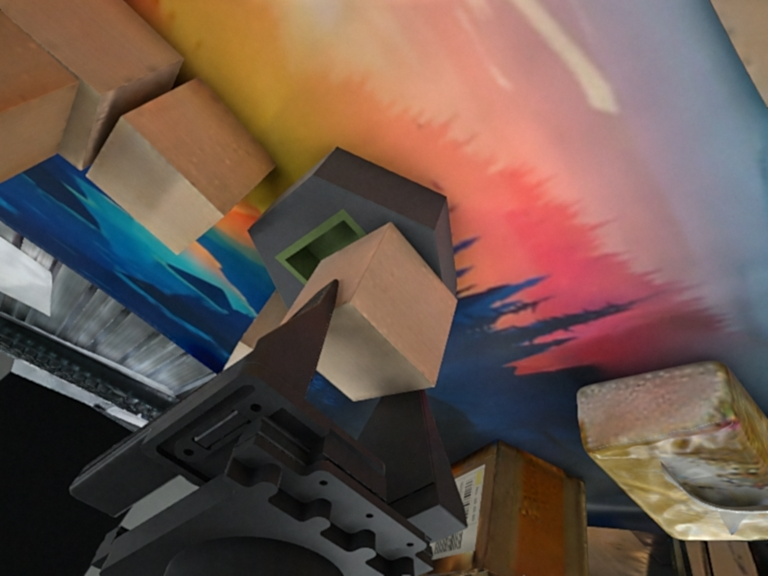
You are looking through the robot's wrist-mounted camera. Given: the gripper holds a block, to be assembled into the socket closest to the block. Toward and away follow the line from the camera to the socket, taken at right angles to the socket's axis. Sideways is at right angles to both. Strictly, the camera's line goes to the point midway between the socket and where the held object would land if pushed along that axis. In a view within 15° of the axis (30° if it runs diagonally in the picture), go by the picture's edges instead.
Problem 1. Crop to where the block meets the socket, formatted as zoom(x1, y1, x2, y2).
zoom(210, 130, 590, 510)
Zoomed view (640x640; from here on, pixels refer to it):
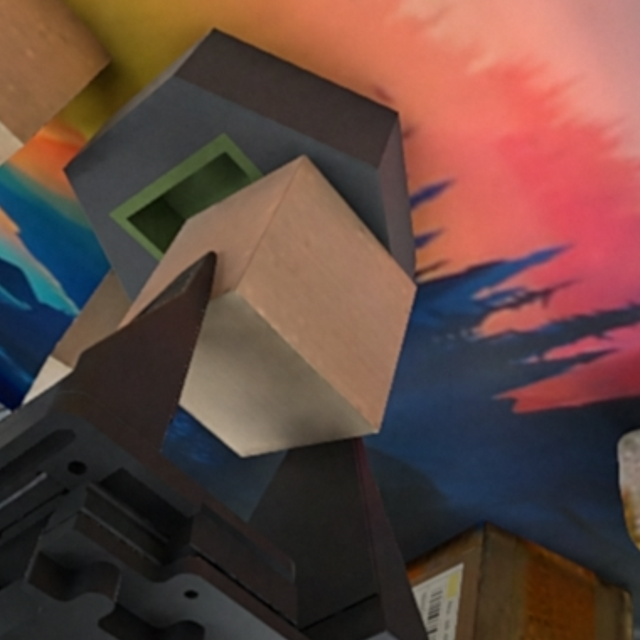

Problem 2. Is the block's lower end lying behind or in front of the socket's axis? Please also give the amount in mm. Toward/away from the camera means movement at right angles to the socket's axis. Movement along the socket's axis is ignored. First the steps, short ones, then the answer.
Leading end at x=299, y=252, socket at x=231, y=247
Gap along the axis ≈ 2.3 mm
Pushed straight in, it lands at x=301, y=247
Its miss has a component of 30.5 px toward the viewer
Scale that way ≈ 1.94 px/mm
Offset = 30.5 / 1.94 = 15.7 mm
So: in front, 15.7 mm

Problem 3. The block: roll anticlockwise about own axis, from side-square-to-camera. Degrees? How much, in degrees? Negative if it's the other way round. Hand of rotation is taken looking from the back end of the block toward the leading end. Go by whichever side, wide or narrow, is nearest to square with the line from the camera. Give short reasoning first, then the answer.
Across its leading end, its midline runs from x=241, y=189 to x=351, y=308
Square to the camera, that would run from x=219, y=216 to x=379, y=288
So it's rolled about 32° clockwise
So: -32

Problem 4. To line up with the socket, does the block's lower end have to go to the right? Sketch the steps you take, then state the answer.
Leading end at x=299, y=252, socket at x=231, y=247
Gap along the axis ≈ 2.3 mm
Pushed straight in, it lands at x=301, y=247
Its miss has a component of 62.3 px to the right
Scale that way ≈ 2.83 px/mm
Offset = 62.3 / 2.83 = 22.0 mm
So: no
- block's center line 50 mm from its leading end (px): x=248, y=365
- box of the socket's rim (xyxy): [125, 150, 344, 323]
